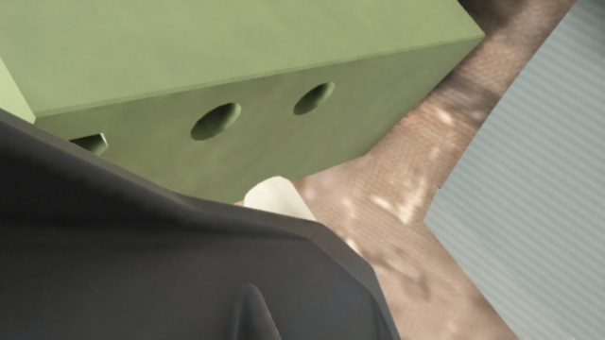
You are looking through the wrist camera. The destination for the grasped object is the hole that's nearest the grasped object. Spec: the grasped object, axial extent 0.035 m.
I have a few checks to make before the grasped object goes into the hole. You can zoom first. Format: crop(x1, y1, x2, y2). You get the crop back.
crop(140, 40, 320, 220)
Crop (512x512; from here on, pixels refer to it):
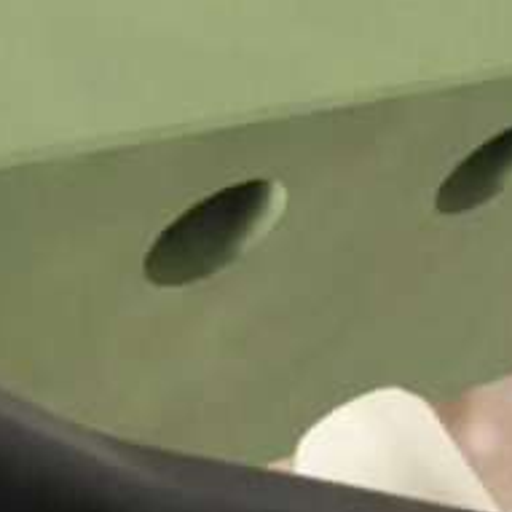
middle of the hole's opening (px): (215, 234)
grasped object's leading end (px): (344, 415)
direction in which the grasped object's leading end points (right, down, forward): [-0.54, -0.81, 0.22]
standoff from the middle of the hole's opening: 12.0 mm
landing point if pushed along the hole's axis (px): (227, 241)
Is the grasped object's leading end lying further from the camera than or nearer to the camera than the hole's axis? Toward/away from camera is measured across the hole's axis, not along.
further
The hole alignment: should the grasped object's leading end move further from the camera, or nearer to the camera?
nearer
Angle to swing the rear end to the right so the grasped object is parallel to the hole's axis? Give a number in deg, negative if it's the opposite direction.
+1
